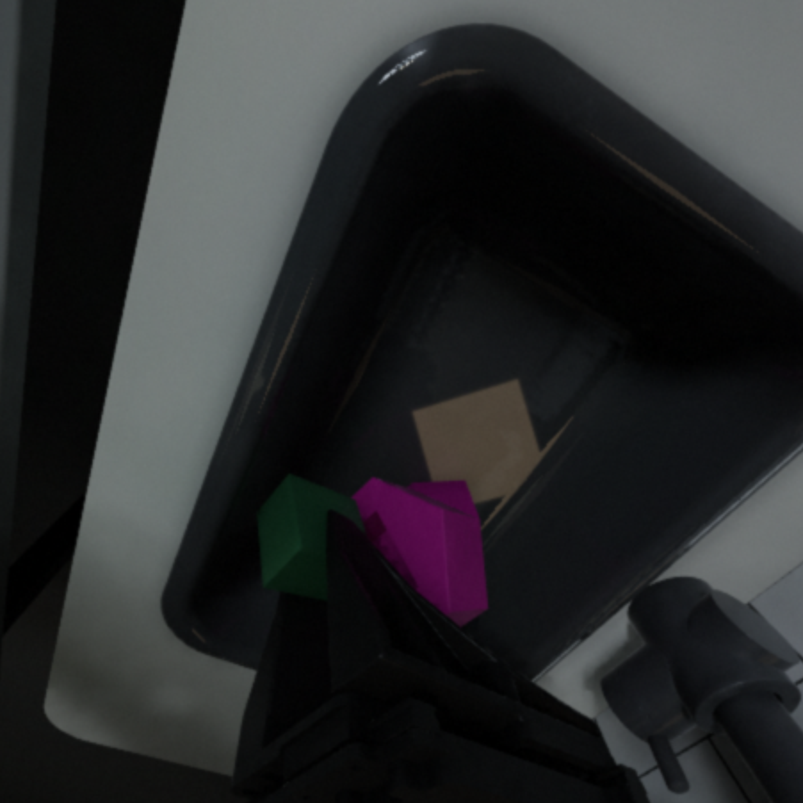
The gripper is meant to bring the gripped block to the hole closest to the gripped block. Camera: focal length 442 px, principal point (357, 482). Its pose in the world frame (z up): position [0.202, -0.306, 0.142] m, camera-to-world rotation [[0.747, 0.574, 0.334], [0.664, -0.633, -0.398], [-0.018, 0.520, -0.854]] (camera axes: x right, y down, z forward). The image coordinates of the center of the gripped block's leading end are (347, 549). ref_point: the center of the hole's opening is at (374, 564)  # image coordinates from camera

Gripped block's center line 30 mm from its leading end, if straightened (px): (297, 545)
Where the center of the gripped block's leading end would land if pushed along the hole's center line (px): (357, 550)
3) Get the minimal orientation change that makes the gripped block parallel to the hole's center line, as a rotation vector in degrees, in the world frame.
[-2, 15, -3]
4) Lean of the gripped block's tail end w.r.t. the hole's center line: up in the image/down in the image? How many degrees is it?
Up, 10 degrees
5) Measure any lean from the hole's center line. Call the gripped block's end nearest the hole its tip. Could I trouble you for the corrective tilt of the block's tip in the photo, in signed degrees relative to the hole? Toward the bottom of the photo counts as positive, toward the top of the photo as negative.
-10°
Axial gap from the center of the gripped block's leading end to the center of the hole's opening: 0.7 cm
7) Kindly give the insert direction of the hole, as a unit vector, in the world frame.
[0.82, 0.00, -0.57]
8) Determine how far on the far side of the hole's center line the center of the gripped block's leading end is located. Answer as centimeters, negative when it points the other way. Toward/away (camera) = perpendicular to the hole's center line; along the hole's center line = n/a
+1.0
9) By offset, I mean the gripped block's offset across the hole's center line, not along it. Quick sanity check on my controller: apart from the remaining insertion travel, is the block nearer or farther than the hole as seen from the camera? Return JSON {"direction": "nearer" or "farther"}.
{"direction": "farther"}
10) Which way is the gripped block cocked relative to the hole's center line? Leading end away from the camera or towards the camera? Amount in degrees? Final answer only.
Towards, 13 degrees
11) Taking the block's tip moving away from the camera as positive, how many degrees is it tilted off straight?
-13°
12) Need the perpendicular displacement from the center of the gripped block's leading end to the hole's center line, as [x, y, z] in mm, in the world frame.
[6.1, 5.0, 8.8]
